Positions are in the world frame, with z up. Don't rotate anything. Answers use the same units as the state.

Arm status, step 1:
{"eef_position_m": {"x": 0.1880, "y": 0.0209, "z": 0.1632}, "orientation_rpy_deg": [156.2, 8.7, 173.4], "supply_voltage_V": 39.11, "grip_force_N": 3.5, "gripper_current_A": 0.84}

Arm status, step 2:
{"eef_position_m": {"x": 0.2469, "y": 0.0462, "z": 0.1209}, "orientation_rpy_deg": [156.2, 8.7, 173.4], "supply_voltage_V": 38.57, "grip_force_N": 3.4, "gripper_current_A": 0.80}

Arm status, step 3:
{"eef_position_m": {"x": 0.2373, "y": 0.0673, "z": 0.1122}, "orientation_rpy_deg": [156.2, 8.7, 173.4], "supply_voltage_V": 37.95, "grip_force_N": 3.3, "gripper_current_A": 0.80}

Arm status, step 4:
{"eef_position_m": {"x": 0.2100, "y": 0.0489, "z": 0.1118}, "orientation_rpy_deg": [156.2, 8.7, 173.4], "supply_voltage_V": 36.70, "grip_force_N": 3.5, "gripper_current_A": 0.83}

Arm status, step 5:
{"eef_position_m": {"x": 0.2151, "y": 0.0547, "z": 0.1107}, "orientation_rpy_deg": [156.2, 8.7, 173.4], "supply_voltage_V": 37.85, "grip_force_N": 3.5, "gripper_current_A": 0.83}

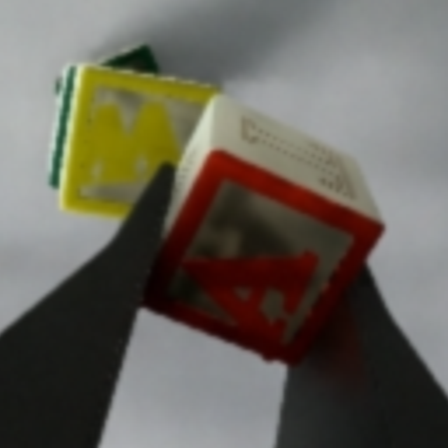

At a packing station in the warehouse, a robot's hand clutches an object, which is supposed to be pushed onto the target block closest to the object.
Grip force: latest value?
3.5 N

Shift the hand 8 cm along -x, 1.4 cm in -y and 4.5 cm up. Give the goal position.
{"x": 0.1351, "y": 0.0407, "z": 0.1557}
